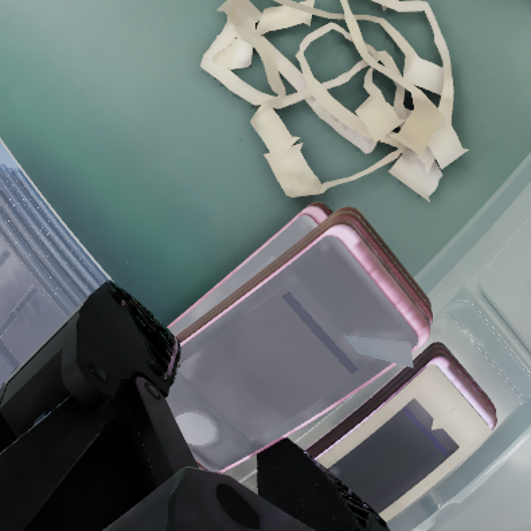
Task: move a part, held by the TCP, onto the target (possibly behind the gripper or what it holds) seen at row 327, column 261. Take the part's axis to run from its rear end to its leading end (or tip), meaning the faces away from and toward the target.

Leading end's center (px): (277, 345)
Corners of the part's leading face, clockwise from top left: (131, 367), (349, 198), (435, 307), (219, 453)
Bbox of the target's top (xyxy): [132, 200, 395, 441]
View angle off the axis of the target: 10 degrees
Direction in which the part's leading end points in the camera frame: [0.05, -0.11, 0.99]
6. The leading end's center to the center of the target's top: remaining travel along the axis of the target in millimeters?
Hard to tell from nearly end-on: about 14 to 34 mm. A side view would settle it.
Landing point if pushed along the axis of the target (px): (277, 334)
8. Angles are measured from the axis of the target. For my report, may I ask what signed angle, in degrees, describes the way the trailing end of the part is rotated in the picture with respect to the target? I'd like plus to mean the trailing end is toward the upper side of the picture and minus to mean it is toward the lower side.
-15°
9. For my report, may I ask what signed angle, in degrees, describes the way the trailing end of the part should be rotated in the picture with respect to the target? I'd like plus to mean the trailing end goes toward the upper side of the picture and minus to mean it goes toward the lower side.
+15°
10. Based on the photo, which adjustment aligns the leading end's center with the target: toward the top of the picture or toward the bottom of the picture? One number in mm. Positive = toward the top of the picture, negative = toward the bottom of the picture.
2.9
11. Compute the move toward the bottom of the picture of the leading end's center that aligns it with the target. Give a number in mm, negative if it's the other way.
-2.9
